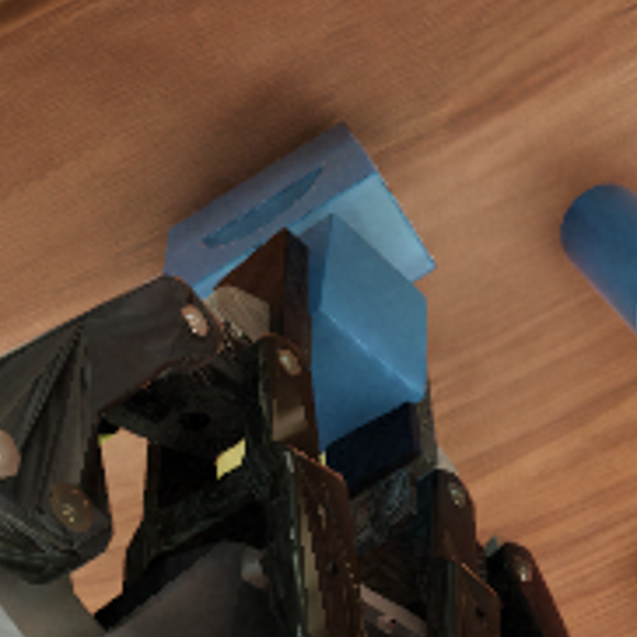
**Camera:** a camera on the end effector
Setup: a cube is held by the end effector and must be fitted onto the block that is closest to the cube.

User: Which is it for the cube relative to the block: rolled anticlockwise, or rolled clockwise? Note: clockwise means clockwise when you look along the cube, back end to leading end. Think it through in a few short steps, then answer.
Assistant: Across its leading end, its midline runs from (280, 247) to (375, 330)
Matched to the block, that would run from (291, 240) to (364, 335)
So it's rolled about 12° anticlockwise
So: anticlockwise
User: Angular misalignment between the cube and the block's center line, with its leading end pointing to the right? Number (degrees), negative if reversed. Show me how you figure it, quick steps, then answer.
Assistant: Leading end at (329, 290)
20 mm back along its center line: (319, 357)
If it were straight, that would be at (341, 331)
The difference has a component of 27.0 px to the left
At about 5.32 px/mm, that's 27.0 / 5.32 = 5.1 mm
Its back end leans asin(5.1 / 20) = 15° that way, so its leading end points to the right
So: 15
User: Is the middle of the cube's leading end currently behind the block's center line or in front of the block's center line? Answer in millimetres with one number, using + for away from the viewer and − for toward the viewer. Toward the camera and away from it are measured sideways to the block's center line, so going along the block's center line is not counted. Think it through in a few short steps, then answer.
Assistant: Leading end at (329, 290), block at (298, 288)
Gap along the axis ≈ 25.7 mm
Pushed straight on, it lands at (317, 246)
Its miss has a component of 36.5 px toward the viewer
Scale that way ≈ 3.98 px/mm
Offset = 36.5 / 3.98 = 9.2 mm
So: -9.2
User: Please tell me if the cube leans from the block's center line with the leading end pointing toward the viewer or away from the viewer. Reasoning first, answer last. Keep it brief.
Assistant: Leading end at (329, 290)
20 mm back along its center line: (319, 357)
If it were straight, that would be at (341, 331)
The difference has a component of 23.3 px away from the viewer
At about 4.7 px/mm, that's 23.3 / 4.7 = 5.0 mm
Its back end leans asin(5.0 / 20) = 14° that way, so its leading end points toward the viewer
So: toward
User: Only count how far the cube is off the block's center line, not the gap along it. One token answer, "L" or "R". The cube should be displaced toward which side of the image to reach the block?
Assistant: L
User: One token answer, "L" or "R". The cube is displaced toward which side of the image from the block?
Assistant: R
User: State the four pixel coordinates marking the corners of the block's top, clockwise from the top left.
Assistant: (156, 306), (376, 169), (439, 269), (225, 397)
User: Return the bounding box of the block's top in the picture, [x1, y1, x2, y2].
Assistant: [156, 169, 439, 397]
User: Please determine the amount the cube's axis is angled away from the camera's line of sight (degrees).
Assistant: 41°
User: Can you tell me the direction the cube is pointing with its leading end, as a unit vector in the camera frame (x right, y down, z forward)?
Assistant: [0.16, -0.52, 0.84]
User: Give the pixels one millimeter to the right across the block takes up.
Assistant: 4.3
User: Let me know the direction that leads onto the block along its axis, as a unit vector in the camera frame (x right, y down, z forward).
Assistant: [-0.03, -0.24, 0.97]
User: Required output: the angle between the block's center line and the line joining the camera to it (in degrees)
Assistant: 23°
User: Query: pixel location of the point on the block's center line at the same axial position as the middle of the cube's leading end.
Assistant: (308, 336)
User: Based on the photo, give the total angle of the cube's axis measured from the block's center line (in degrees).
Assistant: 21°
